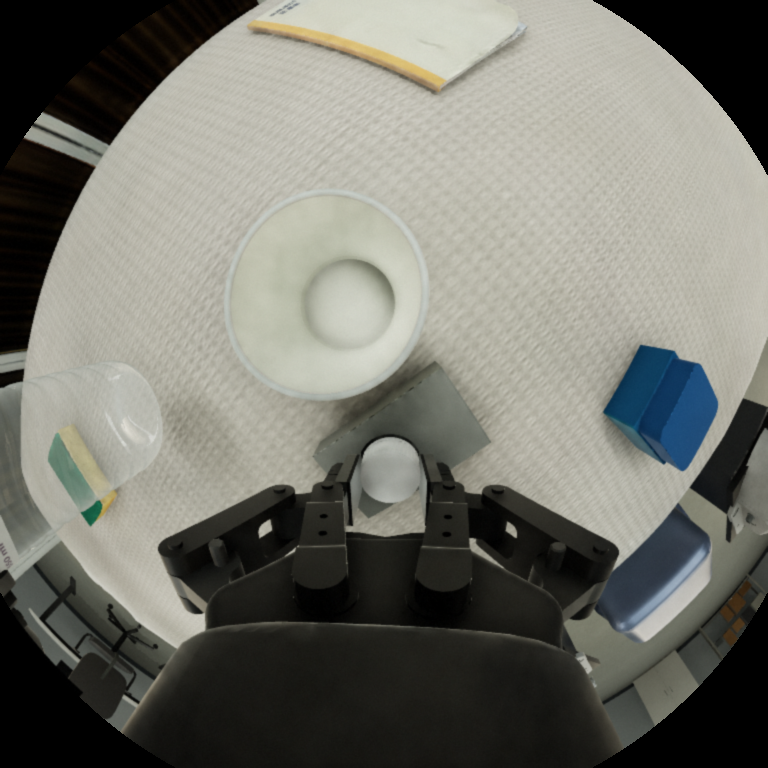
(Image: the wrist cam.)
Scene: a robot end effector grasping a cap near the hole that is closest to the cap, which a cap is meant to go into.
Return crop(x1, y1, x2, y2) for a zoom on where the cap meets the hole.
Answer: crop(350, 410, 450, 510)
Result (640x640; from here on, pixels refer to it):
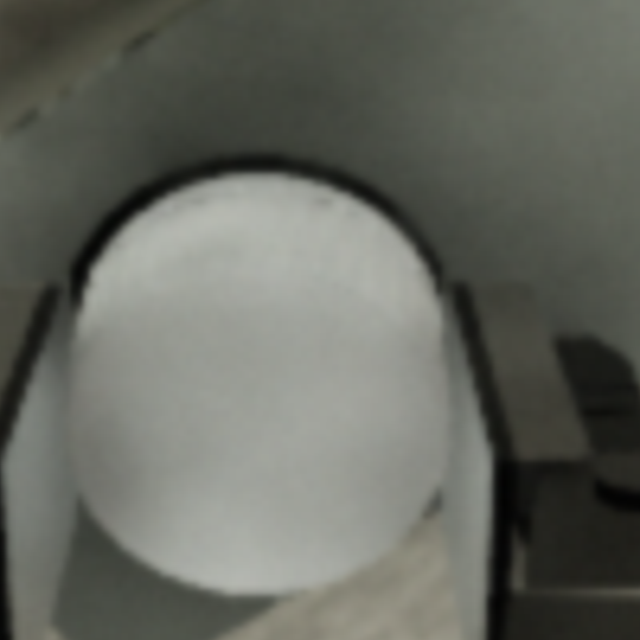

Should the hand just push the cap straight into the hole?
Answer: Yes. It's lined up and straight, so push it straight in.
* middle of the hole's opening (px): (257, 336)
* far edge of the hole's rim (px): (257, 503)
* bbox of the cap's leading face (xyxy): [78, 173, 441, 497]
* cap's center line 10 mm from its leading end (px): (257, 394)
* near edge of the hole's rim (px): (256, 154)
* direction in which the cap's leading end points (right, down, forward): [0.04, -0.19, 0.98]
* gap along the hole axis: 1 mm
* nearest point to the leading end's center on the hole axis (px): (257, 343)
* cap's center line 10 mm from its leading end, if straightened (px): (260, 397)
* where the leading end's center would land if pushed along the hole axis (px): (260, 335)
